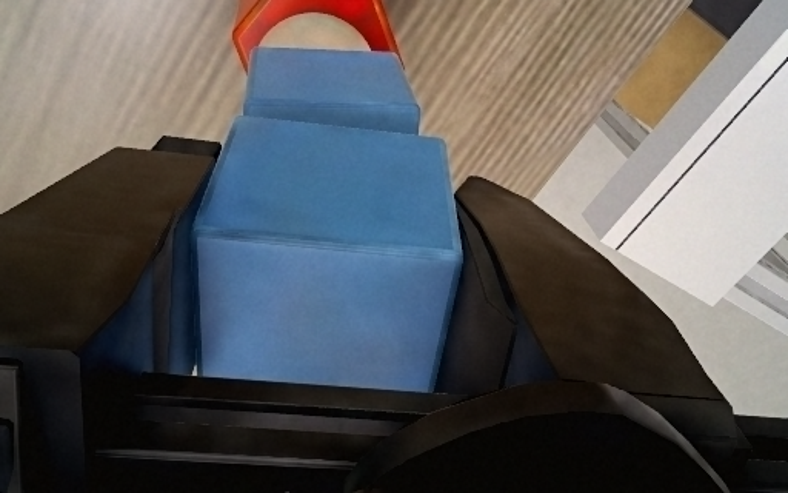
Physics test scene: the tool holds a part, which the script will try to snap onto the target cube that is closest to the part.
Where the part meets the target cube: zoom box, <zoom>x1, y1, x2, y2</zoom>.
<zoom>90, 0, 480, 390</zoom>
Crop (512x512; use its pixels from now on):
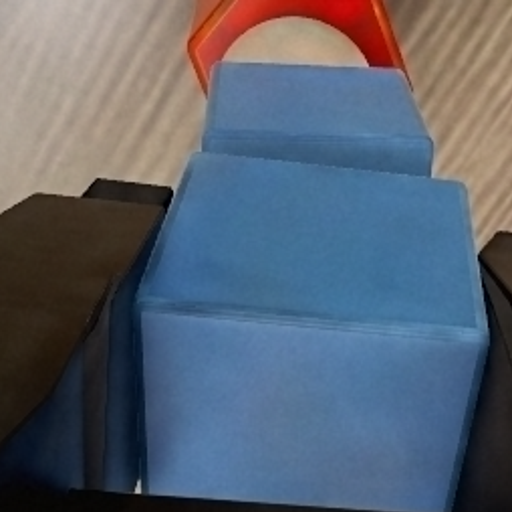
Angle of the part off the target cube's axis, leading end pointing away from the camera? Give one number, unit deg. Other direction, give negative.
-3
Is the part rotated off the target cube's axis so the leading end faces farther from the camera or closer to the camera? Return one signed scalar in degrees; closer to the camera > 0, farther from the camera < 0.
+3
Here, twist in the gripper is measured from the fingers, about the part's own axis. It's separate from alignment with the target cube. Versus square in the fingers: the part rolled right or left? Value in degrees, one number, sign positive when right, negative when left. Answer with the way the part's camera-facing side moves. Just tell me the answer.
-1
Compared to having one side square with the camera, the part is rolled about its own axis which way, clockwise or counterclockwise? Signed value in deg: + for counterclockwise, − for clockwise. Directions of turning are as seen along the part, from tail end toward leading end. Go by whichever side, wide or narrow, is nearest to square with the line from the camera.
0
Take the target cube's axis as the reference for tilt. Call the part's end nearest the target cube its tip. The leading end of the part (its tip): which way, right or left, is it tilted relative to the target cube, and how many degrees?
Right, 7°
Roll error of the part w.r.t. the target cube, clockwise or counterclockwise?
clockwise
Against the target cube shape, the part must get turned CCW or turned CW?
CCW
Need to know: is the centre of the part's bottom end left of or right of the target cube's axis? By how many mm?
left, 0.2 mm
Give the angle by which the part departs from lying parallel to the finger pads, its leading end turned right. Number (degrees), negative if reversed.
+2
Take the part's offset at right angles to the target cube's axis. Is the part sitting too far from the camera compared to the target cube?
No
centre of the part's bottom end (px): (318, 282)
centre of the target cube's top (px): (315, 244)
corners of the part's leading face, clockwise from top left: (188, 147), (468, 178), (428, 396), (187, 373)
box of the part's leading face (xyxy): [187, 147, 468, 396]
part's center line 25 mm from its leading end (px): (304, 426)
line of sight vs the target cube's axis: 27 degrees
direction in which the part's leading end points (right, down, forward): [-0.01, -0.57, 0.82]
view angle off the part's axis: 33 degrees
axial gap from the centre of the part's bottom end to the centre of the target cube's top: 13.2 mm
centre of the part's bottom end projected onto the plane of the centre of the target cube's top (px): (313, 232)
